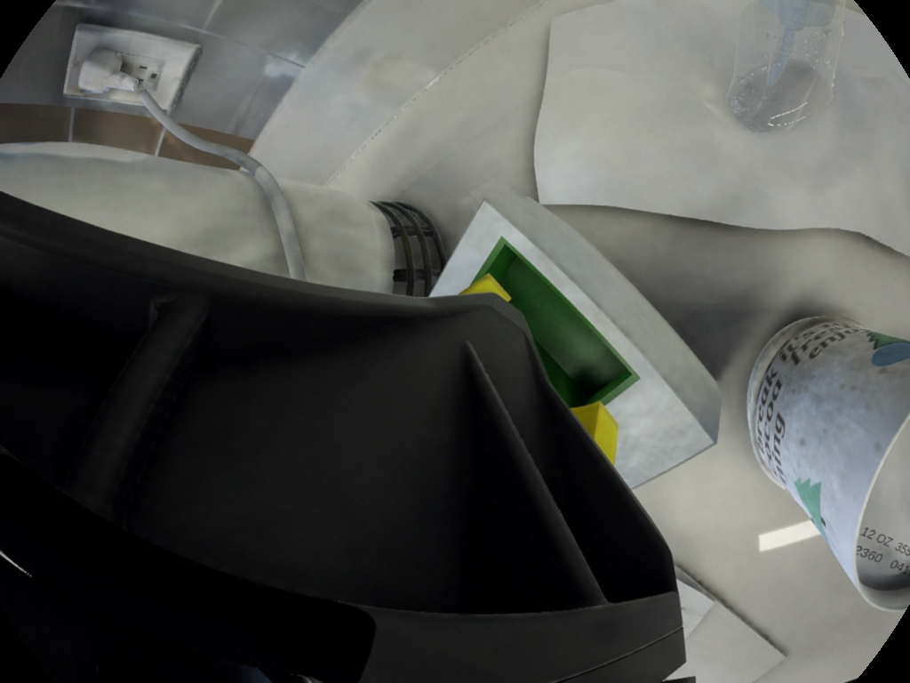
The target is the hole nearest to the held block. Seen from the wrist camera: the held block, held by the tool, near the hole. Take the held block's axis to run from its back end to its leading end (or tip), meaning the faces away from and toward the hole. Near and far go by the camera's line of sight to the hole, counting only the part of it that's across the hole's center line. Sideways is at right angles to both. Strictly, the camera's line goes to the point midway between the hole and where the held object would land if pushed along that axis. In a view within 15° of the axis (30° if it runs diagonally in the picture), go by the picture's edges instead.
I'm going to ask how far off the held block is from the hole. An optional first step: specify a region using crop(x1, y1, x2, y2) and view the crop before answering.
crop(410, 210, 750, 550)
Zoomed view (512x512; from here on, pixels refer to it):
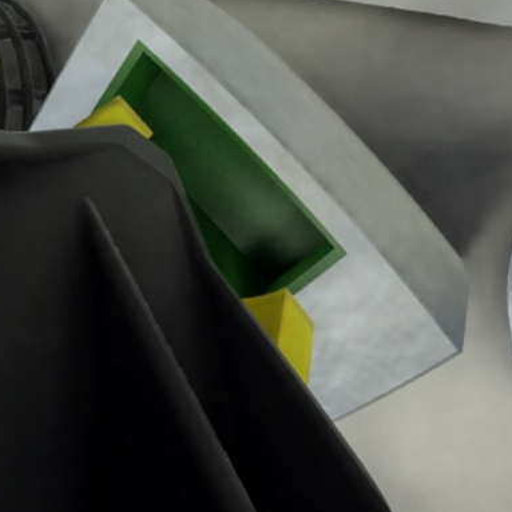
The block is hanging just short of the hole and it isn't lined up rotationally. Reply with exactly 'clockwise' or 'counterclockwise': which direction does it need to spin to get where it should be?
counterclockwise
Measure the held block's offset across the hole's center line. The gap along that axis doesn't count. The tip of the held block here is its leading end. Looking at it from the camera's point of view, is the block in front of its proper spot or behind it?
front
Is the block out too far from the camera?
No
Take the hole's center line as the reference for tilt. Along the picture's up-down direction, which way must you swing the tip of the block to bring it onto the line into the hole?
Downward
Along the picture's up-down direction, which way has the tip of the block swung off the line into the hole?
Upward
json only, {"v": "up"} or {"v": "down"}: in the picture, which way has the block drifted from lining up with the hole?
{"v": "down"}
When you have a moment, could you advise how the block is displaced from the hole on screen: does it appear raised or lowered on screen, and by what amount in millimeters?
Lowered, 7.3 mm
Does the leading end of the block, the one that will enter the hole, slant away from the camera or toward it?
away
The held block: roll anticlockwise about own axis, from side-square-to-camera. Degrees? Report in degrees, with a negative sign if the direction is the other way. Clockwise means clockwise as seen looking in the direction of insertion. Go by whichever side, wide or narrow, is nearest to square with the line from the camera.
-21.2
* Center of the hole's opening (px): (198,189)
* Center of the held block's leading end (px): (170,251)
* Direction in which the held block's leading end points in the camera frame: [0.42, -0.37, 0.83]
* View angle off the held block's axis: 31.7°
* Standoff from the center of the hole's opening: 24.1 mm
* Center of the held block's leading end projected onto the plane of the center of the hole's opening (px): (219,211)
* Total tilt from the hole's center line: 15.0°
